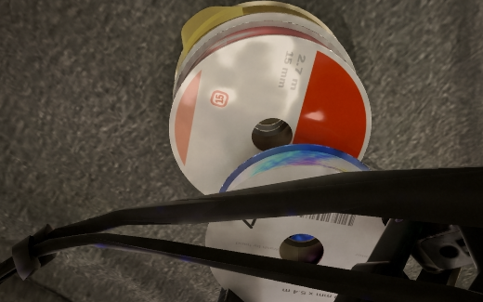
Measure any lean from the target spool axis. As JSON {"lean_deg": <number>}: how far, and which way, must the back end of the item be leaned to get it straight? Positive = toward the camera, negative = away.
{"lean_deg": -7.3}

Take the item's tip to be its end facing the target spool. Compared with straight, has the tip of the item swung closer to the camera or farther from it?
farther

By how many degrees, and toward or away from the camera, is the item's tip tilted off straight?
7.3 degrees, away from the camera.

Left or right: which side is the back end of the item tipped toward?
Left

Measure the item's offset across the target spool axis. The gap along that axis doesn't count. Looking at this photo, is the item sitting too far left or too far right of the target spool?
It's sitting too far right.

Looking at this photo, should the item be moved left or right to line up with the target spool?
It should be moved left.

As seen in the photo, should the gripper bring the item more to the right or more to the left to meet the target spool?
It should bring it more to the left.

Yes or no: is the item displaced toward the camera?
No

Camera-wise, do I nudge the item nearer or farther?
nearer
